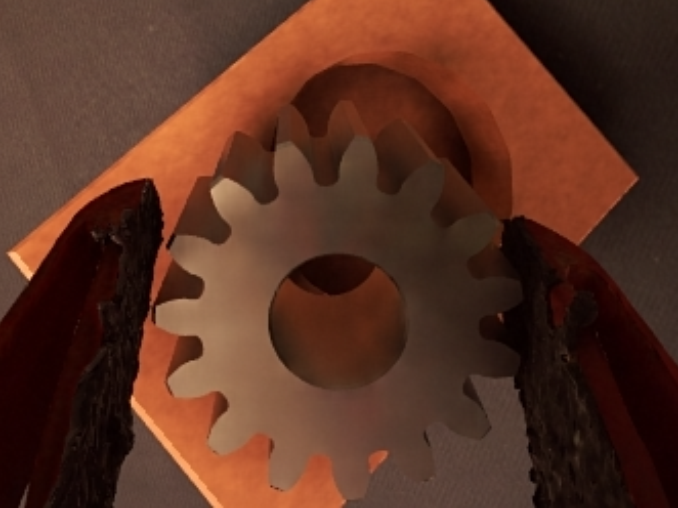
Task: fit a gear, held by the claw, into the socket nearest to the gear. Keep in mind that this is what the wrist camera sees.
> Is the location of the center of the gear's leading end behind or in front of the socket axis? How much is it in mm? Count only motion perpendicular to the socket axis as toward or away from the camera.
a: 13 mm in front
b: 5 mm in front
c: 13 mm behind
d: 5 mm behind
a
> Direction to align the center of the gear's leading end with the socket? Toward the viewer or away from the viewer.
away
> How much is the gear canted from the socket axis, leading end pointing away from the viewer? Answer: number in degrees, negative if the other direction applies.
11
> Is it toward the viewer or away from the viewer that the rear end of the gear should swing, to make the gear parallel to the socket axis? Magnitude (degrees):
away, 11°
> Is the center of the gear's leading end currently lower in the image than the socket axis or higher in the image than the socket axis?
lower
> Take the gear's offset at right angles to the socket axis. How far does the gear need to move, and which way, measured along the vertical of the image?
11 mm toward the top
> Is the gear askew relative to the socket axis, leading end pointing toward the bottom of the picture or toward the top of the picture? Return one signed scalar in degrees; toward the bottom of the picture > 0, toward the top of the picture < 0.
-17
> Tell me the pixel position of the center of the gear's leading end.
[327, 243]
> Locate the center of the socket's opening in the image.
[393, 178]
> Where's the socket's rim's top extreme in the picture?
[404, 51]
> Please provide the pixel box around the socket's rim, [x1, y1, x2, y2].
[265, 51, 511, 315]
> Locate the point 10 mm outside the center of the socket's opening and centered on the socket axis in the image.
[416, 179]
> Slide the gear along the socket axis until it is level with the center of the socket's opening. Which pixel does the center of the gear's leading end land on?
[308, 237]
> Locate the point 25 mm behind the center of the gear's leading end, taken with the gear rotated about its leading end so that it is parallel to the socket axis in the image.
[386, 262]
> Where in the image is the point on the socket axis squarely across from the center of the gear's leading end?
[420, 179]
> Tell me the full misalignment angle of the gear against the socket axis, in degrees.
20°
